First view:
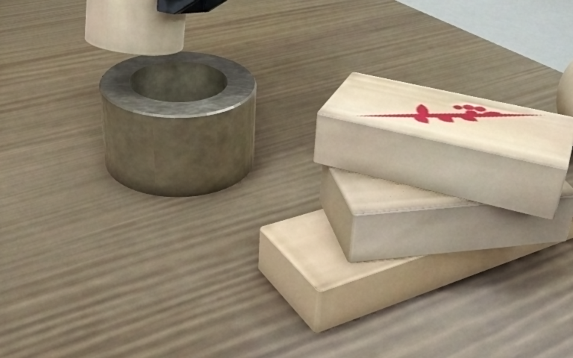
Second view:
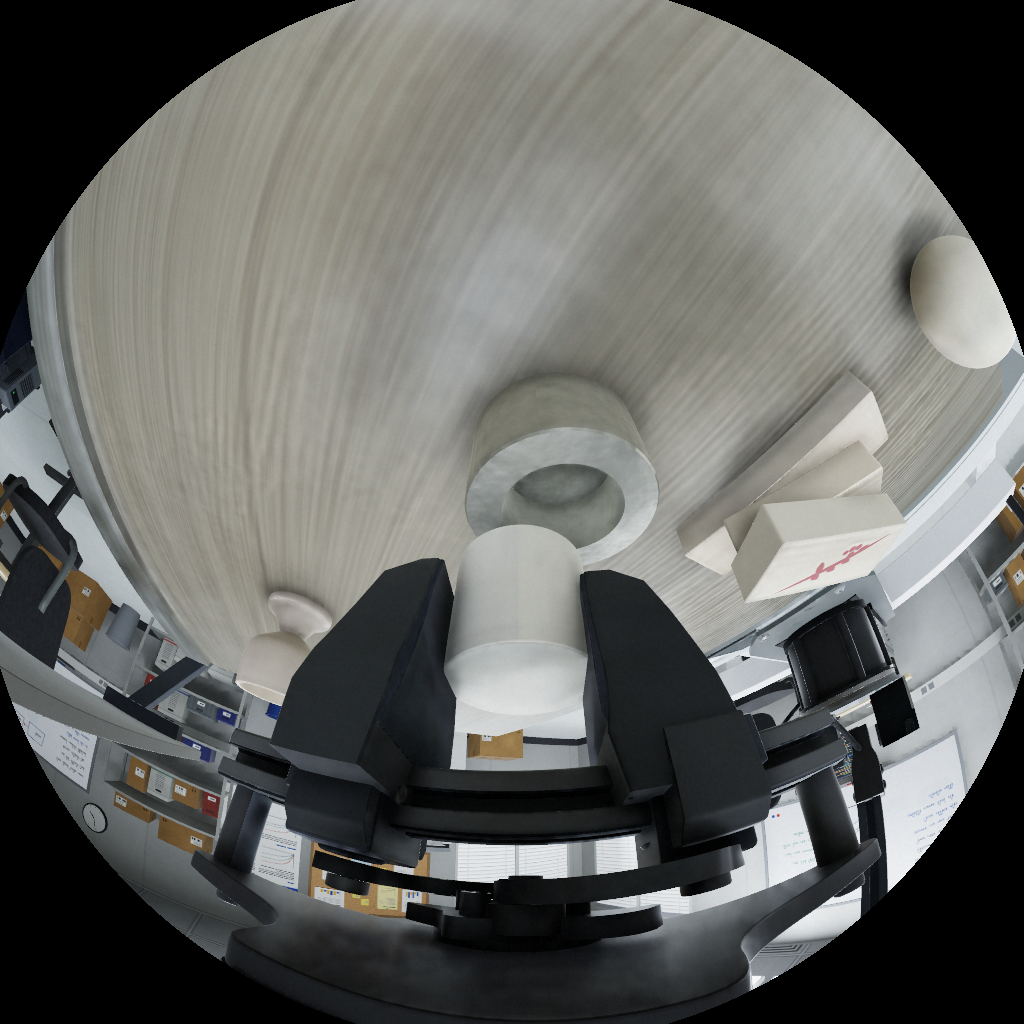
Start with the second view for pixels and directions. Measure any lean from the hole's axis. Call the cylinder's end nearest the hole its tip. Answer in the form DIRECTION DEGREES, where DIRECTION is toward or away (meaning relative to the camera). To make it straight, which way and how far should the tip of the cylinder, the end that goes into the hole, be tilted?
toward 10.6
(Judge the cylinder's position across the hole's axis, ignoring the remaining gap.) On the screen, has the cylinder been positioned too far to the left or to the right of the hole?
It has been positioned too far to the left.
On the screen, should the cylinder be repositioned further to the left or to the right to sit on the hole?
It should be repositioned further to the right.
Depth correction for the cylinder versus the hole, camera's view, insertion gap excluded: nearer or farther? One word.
nearer
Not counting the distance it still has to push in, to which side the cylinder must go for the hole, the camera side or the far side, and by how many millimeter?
To the camera side, 6.5 mm.
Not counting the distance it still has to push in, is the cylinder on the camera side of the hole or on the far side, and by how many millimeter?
On the far side, 6.5 mm.
